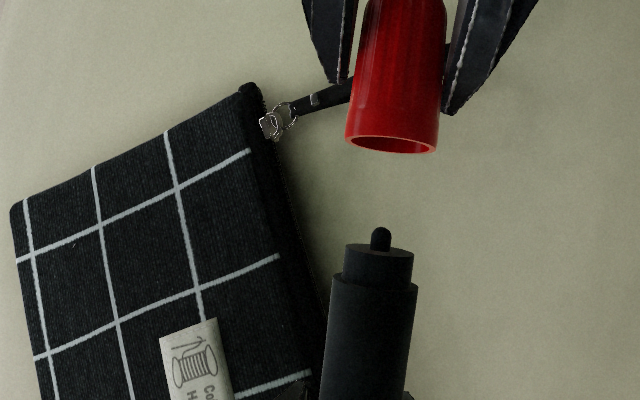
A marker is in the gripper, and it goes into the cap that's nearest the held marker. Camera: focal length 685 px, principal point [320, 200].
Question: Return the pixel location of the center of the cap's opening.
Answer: [389, 145]

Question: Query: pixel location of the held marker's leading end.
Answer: [382, 226]

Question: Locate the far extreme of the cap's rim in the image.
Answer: [389, 151]

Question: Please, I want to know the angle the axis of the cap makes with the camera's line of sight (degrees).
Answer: 79.8°

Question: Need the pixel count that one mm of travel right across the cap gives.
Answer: 4.8

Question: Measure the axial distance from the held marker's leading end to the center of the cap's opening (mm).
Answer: 16.9 mm

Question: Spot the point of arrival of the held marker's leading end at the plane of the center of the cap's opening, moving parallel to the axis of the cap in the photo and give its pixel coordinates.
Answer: [391, 151]

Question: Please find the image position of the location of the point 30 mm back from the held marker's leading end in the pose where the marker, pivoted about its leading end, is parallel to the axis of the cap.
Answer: [365, 365]

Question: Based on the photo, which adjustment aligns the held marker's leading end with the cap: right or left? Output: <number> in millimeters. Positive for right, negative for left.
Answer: -0.5

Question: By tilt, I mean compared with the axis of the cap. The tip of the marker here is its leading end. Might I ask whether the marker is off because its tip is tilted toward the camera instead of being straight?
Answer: Yes

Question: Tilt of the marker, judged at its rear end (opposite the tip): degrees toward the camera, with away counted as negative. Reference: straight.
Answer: -10.0°

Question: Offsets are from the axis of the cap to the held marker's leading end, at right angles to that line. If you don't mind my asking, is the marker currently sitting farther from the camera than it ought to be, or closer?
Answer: farther
